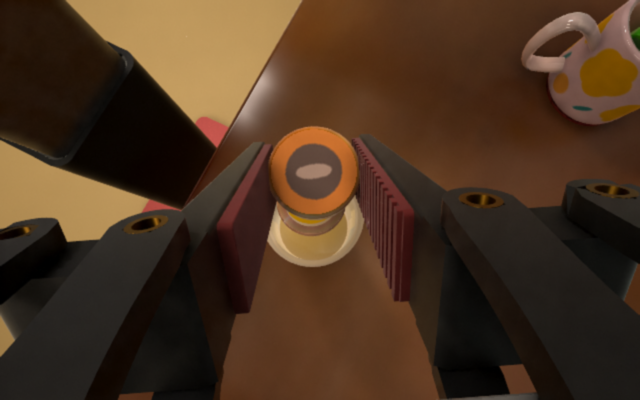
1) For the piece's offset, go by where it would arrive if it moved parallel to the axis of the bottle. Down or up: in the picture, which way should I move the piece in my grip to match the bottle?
down

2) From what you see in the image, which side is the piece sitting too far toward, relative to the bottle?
The right

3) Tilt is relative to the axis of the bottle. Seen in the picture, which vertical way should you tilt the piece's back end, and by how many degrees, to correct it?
Up, 5°

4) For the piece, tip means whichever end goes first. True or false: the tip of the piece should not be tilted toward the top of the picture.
True
